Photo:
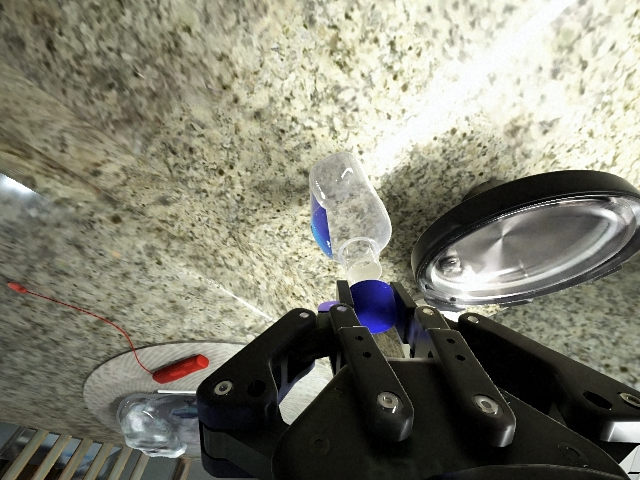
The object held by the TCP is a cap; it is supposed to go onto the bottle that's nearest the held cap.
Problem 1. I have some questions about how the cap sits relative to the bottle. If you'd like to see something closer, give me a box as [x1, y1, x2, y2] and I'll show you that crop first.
[320, 250, 420, 350]
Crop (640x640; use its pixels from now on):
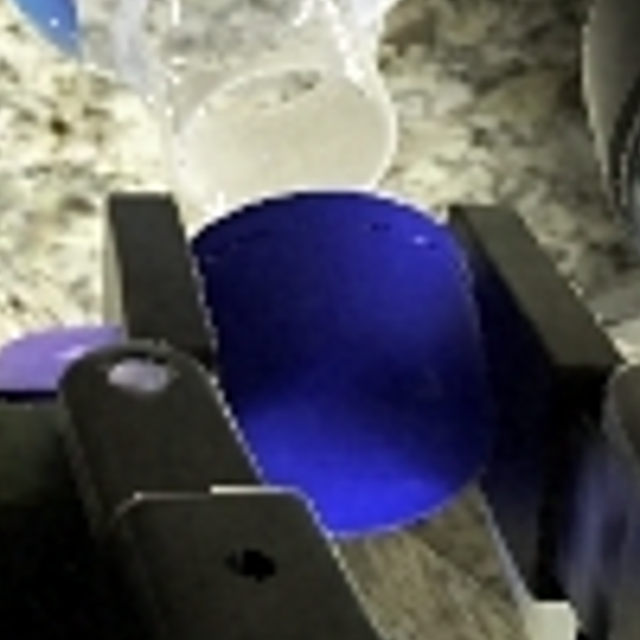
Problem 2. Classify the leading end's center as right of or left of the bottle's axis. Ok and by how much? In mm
Left, 0.7 mm
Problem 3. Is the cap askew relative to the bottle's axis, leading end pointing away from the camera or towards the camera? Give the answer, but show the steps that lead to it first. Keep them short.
Leading end at (313, 287)
10 mm back along its center line: (326, 373)
If it were straight, that would be at (335, 367)
The difference has a component of 4.3 px away from the camera
At about 6.83 px/mm, that's 4.3 / 6.83 = 0.6 mm
Its tail end leans asin(0.6 / 10) = 3° that way, so its leading end points towards the camera
Answer: Towards
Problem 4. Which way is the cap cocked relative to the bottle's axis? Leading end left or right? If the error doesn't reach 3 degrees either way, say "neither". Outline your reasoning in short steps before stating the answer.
Leading end at (313, 287)
10 mm back along its center line: (326, 373)
If it were straight, that would be at (335, 367)
The difference has a component of 10.4 px left
At about 10.65 px/mm, that's 10.4 / 10.65 = 1.0 mm
Its tail end leans asin(1.0 / 10) = 6° that way, so its leading end points right
Answer: Right
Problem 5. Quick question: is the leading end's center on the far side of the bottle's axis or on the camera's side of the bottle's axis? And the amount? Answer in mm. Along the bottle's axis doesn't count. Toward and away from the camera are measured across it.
Far side, 2.1 mm
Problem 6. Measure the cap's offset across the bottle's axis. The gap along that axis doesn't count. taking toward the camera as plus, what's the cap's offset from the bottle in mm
-2.1 mm
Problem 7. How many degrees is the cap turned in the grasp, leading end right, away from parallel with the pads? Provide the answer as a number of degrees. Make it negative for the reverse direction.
0
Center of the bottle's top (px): (281, 147)
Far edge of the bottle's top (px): (303, 227)
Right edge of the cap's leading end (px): (466, 263)
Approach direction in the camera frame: [-0.05, -0.57, 0.82]
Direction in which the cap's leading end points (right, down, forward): [0.03, -0.64, 0.76]
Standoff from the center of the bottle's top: 18.0 mm
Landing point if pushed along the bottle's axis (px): (279, 162)
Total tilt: 7 degrees
